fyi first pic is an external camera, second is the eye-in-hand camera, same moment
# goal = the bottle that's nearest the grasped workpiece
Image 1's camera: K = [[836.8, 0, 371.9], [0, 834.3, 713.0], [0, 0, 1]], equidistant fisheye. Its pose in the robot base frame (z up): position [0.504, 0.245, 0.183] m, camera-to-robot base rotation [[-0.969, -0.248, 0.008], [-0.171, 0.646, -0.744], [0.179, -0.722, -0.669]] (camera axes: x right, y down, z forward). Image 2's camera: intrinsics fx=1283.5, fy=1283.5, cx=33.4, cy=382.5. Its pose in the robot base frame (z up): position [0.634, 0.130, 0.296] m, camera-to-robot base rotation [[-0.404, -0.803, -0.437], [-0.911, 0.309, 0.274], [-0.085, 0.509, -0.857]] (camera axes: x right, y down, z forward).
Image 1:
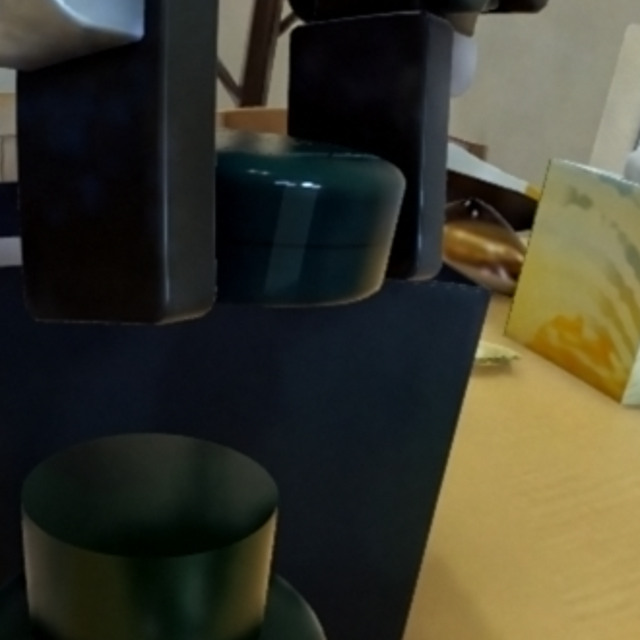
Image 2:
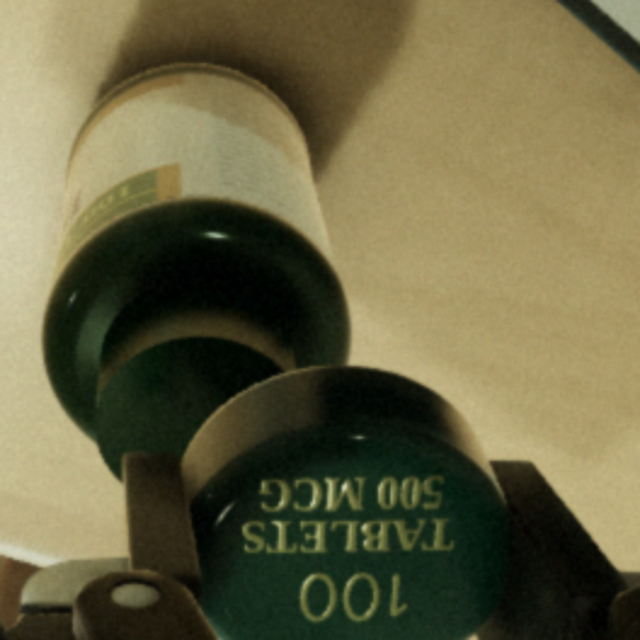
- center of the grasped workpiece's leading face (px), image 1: (221, 263)
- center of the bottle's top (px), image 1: (150, 487)
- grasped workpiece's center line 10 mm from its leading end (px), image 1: (232, 185)
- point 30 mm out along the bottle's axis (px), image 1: (167, 237)
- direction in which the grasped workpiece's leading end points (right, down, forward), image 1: [-0.19, 0.72, 0.67]
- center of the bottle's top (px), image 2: (198, 427)
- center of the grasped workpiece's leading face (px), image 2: (329, 494)
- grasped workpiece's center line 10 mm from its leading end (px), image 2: (338, 543)
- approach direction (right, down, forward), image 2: [0.09, -0.51, 0.86]
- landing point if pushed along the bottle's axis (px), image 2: (310, 397)
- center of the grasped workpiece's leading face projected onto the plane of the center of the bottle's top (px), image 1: (203, 435)
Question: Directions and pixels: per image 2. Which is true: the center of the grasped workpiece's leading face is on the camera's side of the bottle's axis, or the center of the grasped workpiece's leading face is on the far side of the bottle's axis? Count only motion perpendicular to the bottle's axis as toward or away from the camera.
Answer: camera's side
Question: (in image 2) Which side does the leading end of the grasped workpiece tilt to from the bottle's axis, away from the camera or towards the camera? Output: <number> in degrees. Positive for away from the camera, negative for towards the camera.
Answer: -1
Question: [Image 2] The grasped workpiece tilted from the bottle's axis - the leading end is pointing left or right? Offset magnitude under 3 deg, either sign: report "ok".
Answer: ok
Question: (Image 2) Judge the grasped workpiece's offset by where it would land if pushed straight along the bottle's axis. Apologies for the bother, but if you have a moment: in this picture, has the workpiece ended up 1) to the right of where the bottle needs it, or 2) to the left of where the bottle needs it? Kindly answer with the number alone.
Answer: 1
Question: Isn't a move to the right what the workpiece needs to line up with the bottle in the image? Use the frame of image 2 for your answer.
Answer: No
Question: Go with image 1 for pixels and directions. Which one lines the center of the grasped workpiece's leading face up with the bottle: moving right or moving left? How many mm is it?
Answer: 6.3 mm left
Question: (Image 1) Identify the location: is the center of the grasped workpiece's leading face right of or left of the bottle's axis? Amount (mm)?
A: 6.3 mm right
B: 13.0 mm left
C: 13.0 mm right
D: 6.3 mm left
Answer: A
